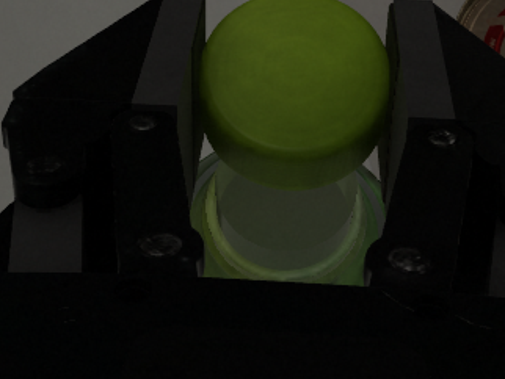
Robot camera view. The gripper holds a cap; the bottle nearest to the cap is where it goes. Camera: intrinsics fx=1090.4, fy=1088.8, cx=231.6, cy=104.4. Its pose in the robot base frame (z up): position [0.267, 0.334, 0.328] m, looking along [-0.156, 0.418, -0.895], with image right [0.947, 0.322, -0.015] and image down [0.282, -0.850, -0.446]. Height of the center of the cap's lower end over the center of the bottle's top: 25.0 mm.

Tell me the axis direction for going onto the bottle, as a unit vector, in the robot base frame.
[0.00, 0.00, -1.00]

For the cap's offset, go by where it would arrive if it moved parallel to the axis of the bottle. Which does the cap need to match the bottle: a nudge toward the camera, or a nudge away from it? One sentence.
It needs a nudge toward the camera.

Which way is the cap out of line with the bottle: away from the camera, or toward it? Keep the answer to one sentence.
It is out of line away from the camera.

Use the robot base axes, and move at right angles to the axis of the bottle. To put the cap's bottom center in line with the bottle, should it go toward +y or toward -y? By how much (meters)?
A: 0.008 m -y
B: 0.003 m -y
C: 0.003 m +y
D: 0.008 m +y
B

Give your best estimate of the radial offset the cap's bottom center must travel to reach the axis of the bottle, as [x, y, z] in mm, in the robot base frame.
[0.7, -3.4, 0.0]

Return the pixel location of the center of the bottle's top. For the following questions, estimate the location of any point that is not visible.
(286, 183)

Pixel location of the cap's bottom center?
(292, 104)

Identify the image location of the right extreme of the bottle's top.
(358, 189)

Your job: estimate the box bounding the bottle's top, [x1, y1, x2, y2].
[214, 118, 357, 251]

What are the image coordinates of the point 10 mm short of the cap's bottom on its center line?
(294, 75)

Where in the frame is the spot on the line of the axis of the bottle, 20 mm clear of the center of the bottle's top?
(289, 137)

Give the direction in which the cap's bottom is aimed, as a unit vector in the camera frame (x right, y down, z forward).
[0.03, 0.43, 0.90]

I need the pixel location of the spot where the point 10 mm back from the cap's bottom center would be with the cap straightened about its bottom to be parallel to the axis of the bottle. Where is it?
(295, 75)

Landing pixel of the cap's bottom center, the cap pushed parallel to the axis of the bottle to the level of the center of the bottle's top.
(287, 165)
